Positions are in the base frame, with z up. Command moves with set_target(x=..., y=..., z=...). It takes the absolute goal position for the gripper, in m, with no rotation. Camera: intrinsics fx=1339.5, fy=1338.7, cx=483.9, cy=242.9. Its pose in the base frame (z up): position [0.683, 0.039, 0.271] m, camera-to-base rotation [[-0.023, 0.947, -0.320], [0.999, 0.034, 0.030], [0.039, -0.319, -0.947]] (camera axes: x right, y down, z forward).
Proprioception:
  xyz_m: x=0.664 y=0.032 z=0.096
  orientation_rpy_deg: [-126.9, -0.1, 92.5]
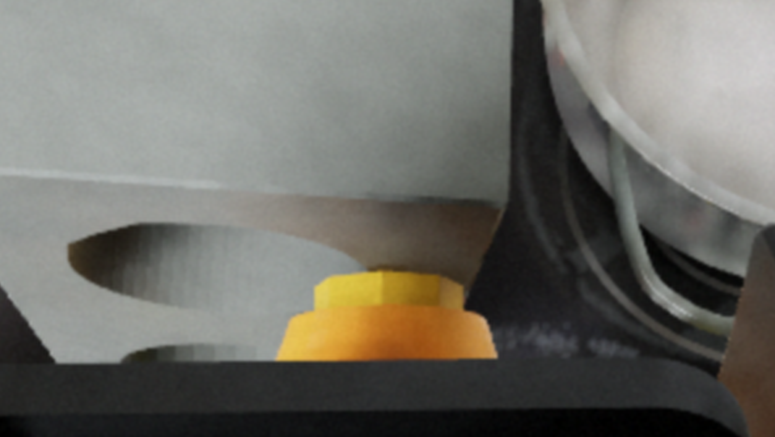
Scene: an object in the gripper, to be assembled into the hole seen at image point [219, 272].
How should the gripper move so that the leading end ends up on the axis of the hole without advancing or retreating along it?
set_target(x=0.664, y=0.010, z=0.094)
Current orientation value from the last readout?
[-126.9, -0.1, 92.5]
